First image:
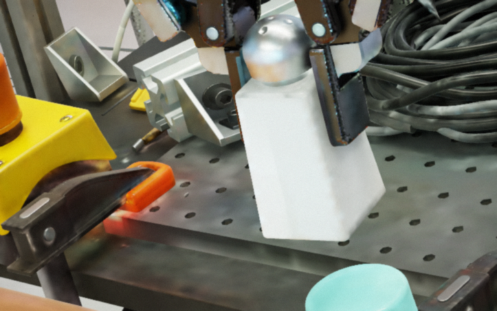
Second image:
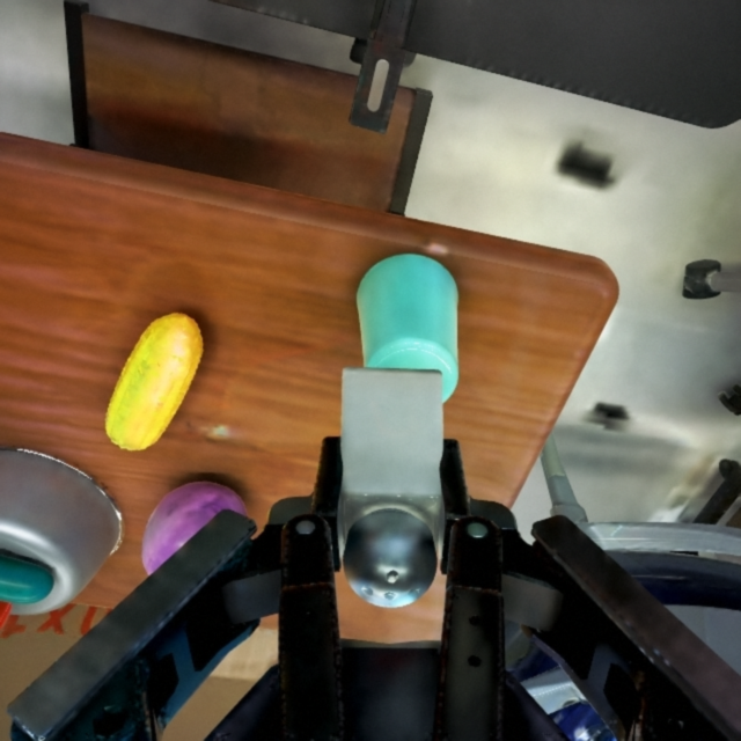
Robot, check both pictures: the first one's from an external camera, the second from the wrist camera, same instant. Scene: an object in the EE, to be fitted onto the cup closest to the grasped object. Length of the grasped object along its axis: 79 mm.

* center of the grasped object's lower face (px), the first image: (325, 215)
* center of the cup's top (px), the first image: (355, 290)
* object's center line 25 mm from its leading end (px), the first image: (308, 155)
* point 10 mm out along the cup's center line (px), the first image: (348, 267)
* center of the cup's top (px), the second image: (411, 379)
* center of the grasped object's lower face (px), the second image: (390, 405)
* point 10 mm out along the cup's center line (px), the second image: (412, 394)
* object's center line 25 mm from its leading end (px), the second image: (390, 452)
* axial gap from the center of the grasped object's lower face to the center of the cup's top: 27 mm
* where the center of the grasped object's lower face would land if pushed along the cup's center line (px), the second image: (390, 363)
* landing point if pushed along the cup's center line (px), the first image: (342, 277)

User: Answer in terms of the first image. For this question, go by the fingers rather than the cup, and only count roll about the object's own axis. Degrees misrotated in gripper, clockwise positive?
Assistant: +2°

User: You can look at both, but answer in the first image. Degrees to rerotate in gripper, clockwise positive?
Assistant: -2°

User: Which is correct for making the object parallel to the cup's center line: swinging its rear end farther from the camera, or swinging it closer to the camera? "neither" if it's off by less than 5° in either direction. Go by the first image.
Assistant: neither

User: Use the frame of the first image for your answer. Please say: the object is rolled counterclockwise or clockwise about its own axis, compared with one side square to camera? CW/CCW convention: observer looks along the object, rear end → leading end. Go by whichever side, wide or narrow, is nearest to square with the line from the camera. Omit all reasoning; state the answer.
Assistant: clockwise

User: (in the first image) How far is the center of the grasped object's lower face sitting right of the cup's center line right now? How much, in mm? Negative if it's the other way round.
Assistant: -3

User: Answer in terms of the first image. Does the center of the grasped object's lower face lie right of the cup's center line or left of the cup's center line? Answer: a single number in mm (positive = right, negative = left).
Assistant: -3

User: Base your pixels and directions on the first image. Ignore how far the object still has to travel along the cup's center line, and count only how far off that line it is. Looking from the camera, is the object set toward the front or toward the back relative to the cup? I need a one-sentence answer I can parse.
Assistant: It is set toward the back.
